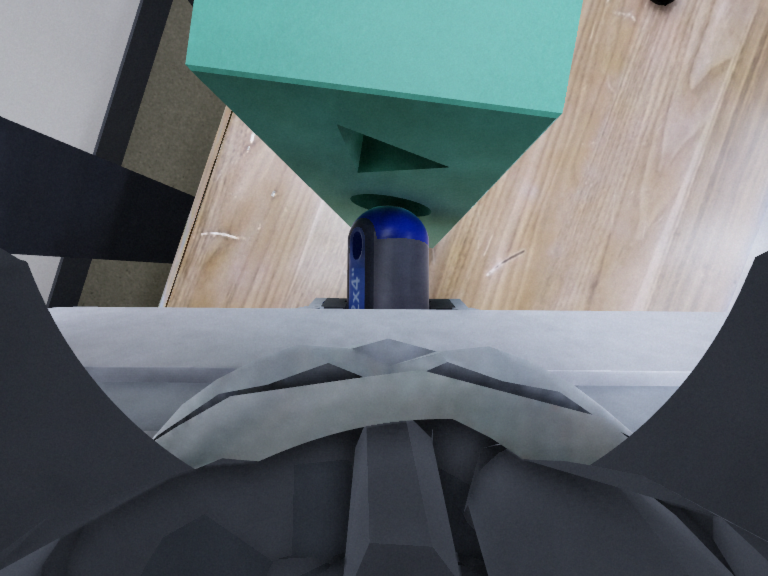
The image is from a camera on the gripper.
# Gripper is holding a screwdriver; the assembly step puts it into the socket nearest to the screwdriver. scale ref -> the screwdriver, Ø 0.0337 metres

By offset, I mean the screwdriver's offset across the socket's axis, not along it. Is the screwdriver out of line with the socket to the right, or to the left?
left

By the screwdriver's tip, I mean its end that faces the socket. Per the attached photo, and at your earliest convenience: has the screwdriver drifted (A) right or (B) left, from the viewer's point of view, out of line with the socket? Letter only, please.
B

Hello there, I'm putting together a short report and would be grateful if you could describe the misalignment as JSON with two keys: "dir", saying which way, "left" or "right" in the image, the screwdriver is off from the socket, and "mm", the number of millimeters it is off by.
{"dir": "left", "mm": 0.8}

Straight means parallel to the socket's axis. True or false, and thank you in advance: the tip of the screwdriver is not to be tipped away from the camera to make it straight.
True

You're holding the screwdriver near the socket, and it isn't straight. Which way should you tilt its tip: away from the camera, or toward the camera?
toward

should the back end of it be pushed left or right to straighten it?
left

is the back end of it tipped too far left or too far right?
right
